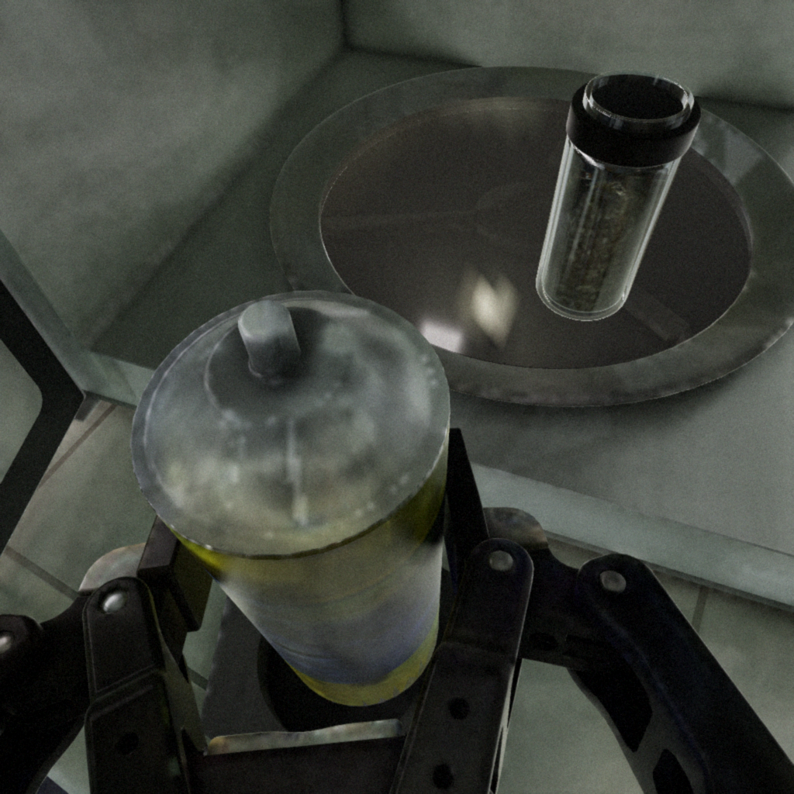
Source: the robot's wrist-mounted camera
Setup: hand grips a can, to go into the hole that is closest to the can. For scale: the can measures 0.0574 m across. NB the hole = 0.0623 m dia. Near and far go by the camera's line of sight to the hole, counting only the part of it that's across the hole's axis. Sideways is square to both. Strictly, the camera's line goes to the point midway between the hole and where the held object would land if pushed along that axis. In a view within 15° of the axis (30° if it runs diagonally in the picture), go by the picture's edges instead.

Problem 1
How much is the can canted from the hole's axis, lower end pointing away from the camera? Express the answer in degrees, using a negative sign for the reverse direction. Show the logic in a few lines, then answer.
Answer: Lower end at (361, 621)
50 mm back along its center line: (347, 576)
If it were straight, that would be at (350, 574)
The difference has a component of 0.4 px toward the camera
At about 3.16 px/mm, that's 0.4 / 3.16 = 0.1 mm
Its top leans asin(0.1 / 50) = 0° that way
=> 0

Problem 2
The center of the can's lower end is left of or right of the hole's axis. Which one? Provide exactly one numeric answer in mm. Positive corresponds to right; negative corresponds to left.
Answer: 10.3

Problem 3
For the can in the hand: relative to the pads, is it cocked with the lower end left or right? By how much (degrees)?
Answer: 0°

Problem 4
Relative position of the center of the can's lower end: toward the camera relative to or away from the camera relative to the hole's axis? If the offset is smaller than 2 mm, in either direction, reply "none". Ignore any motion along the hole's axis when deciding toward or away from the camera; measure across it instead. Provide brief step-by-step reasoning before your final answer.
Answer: Lower end at (361, 621), hole at (341, 650)
Gap along the axis ≈ 3.3 mm
Pushed straight in, it lands at (362, 624)
Its miss has a component of 17.1 px away from the camera
Scale that way ≈ 2.73 px/mm
Offset = 17.1 / 2.73 = 6.3 mm
=> Away

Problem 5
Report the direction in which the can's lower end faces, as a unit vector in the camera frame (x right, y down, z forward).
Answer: [0.04, 0.59, 0.81]

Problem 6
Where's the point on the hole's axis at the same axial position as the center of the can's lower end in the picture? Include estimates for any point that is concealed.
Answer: (340, 648)

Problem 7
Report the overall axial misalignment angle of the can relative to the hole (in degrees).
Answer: 1
